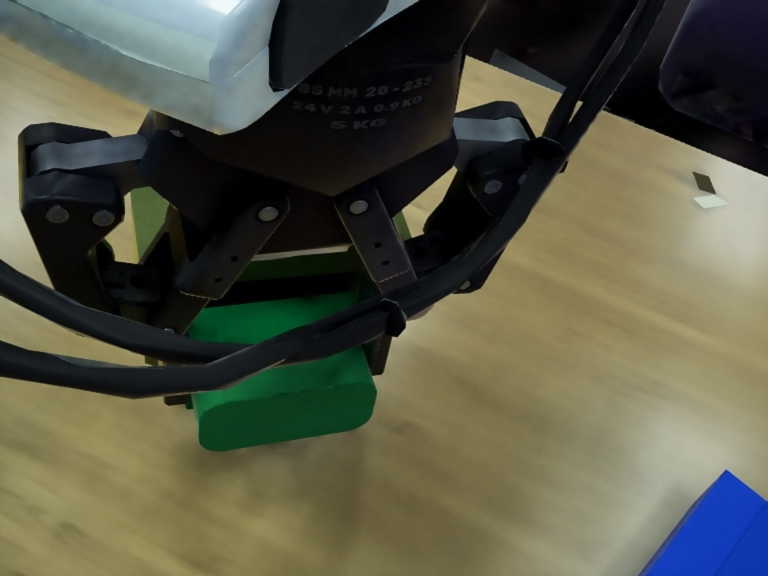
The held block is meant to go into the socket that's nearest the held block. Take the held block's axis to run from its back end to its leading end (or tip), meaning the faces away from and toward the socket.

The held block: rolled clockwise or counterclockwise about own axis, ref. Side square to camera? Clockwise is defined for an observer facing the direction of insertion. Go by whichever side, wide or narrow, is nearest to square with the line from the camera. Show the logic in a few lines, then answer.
Across its leading end, its midline runs from [177, 341] to [350, 319]
Square to the camera, that would run from [180, 352] to [351, 308]
So it's rolled about 12° clockwise
So: Clockwise
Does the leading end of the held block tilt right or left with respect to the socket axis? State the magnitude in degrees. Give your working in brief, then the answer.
Leading end at [266, 330]
30 mm back along its center line: [284, 396]
If it were straight, that would be at [282, 399]
The difference has a component of 2.4 px right
At about 2.96 px/mm, that's 2.4 / 2.96 = 0.8 mm
Its back end leans asin(0.8 / 30) = 2° that way, so its leading end points left
So: Left, 2°
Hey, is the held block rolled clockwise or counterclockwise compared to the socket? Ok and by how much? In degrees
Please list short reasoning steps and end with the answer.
Across its leading end, its midline runs from [177, 341] to [350, 319]
Matched to the socket, that would run from [177, 340] to [350, 320]
So it's rolled about 1° counterclockwise
So: Counterclockwise, 1°
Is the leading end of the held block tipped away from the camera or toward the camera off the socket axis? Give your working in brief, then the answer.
Leading end at [266, 330]
30 mm back along its center line: [284, 396]
If it were straight, that would be at [282, 399]
The difference has a component of 3.1 px toward the camera
At about 1.52 px/mm, that's 3.1 / 1.52 = 2.0 mm
Its back end leans asin(2.0 / 30) = 4° that way, so its leading end points away from the camera
So: Away
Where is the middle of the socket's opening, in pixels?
[277, 306]
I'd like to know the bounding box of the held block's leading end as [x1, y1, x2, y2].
[176, 290, 355, 368]
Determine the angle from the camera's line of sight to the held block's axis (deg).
51°
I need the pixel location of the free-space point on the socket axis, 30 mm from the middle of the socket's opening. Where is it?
[293, 374]
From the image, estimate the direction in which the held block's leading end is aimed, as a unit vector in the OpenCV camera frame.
[-0.28, -0.72, 0.64]
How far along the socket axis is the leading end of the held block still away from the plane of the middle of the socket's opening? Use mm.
8.7 mm
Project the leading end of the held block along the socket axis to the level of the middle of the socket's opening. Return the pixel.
[262, 311]
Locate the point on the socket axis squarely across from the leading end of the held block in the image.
[281, 325]
